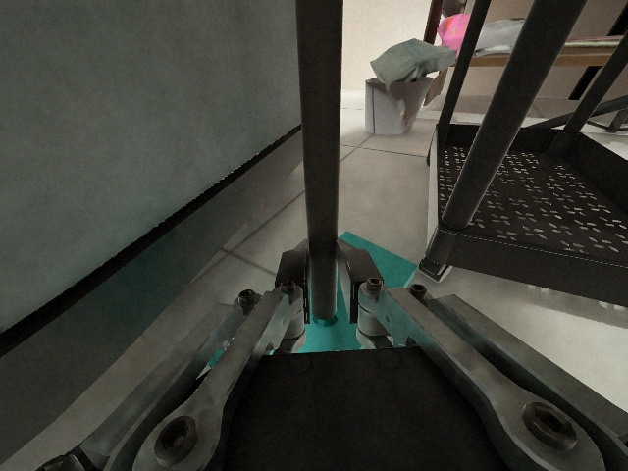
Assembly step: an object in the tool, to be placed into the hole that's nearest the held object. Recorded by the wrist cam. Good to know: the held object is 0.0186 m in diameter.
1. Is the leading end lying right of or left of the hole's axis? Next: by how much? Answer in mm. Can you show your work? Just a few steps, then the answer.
Leading end at [323, 309], hole at [324, 313]
Gap along the axis ≈ 12.5 mm
Pushed straight in, it lands at [323, 318]
Its miss has a component of 1.2 px left
Scale that way ≈ 1.27 px/mm
Offset = 1.2 / 1.27 = 0.9 mm
So: left, 0.9 mm
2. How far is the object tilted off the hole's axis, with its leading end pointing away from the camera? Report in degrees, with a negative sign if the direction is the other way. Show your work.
If it were straight, the object would be seen about 30° from end-on
It's seen about 43° from end-on
Its back end leans 43 - 30 = 13° farther from the camera, so its leading end points closer to the camera
So: -13
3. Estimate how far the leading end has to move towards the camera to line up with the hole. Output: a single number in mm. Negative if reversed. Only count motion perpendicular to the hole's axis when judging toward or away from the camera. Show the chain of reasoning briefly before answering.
Leading end at [323, 309], hole at [324, 313]
Gap along the axis ≈ 12.5 mm
Pushed straight in, it lands at [323, 318]
Its miss has a component of 5.2 px closer to the camera
Scale that way ≈ 1.18 px/mm
Offset = 5.2 / 1.18 = 4.4 mm
So: -4.4
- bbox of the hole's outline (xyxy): [310, 300, 339, 327]
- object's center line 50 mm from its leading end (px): [322, 252]
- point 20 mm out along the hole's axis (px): [324, 299]
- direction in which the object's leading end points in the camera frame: [0.03, 0.89, 0.46]
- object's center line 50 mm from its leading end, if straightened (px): [322, 264]
